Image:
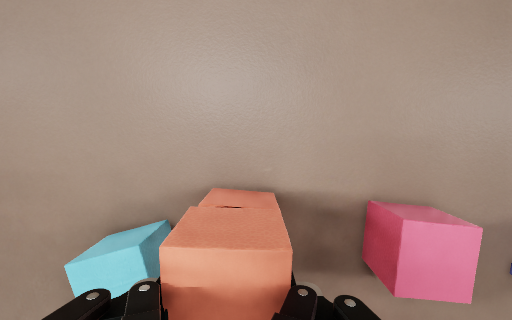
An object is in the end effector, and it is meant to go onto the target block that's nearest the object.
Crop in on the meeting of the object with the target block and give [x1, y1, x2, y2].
[160, 140, 340, 320]
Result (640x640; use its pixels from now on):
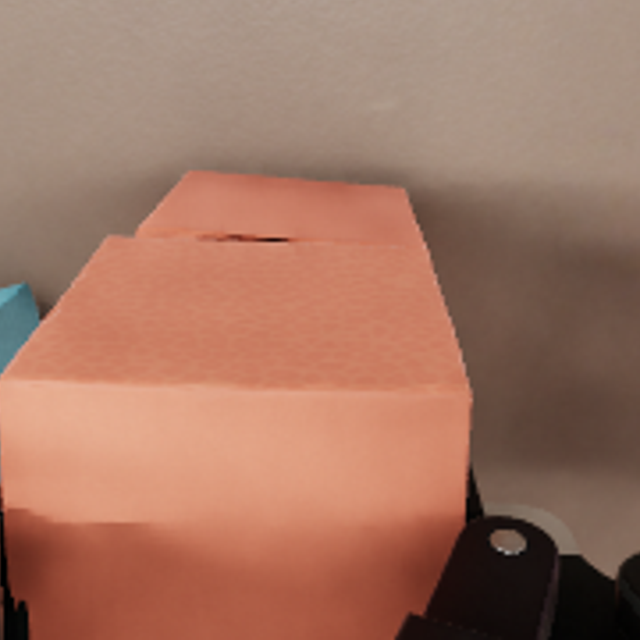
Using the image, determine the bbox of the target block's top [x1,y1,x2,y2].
[111, 223, 428, 545]
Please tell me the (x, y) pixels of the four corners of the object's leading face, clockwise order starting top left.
(107, 234), (429, 240), (419, 525), (112, 519)
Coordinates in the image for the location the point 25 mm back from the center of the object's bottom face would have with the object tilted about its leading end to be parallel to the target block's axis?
(253, 448)
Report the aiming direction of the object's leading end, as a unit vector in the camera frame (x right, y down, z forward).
[0.00, -0.14, 0.99]
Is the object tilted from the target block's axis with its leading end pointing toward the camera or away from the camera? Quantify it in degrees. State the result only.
3° toward
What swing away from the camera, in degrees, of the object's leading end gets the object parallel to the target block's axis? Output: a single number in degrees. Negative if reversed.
3
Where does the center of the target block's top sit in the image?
(267, 387)
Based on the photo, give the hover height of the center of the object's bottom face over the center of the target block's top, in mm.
9.3
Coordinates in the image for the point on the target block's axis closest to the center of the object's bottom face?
(263, 407)
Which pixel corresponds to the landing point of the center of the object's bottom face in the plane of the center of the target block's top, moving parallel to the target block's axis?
(271, 364)
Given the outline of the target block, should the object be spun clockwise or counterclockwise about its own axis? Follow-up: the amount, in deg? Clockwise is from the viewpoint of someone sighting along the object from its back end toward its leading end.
5° clockwise
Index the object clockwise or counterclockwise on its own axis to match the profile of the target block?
clockwise
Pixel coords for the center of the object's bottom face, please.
(267, 383)
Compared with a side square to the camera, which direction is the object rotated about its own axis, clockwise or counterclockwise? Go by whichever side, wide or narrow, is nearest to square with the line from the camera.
counterclockwise
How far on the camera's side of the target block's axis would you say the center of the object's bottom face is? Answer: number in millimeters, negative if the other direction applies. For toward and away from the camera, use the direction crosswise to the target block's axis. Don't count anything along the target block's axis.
5.0
